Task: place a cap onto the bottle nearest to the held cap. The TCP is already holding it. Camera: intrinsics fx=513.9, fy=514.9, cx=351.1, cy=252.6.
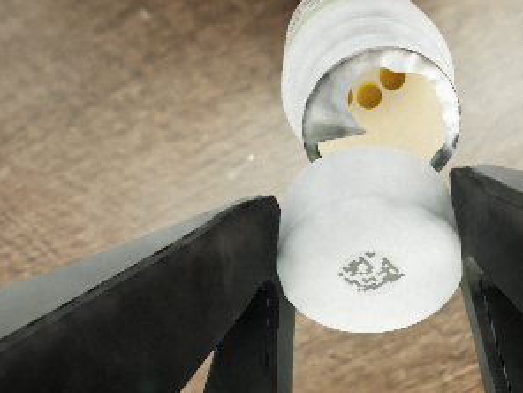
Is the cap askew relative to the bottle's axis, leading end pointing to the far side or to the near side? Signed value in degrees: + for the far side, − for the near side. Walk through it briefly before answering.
If it were straight, the cap would be seen about 32° from end-on
It's seen about 38° from end-on
Its rear end leans 38 - 32 = 6° to the far side, so its leading end points to the near side
Answer: -6

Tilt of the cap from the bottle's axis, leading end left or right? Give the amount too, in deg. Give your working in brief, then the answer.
Leading end at (366, 219)
10 mm back along its center line: (369, 264)
If it were straight, that would be at (374, 257)
The difference has a component of 6.7 px left
At about 7.38 px/mm, that's 6.7 / 7.38 = 0.9 mm
Its rear end leans asin(0.9 / 10) = 5° that way, so its leading end points right
Answer: right, 5°

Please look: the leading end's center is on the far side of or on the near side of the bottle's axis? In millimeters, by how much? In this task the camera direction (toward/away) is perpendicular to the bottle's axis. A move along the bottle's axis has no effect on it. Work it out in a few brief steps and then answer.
Leading end at (366, 219), bottle at (382, 131)
Gap along the axis ≈ 2.3 mm
Pushed straight on, it lands at (365, 211)
Its miss has a component of 72.8 px to the far side
Scale that way ≈ 6.12 px/mm
Offset = 72.8 / 6.12 = 11.9 mm
Answer: far side, 11.9 mm

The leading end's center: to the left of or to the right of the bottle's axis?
left
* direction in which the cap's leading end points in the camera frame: [-0.02, -0.66, 0.75]
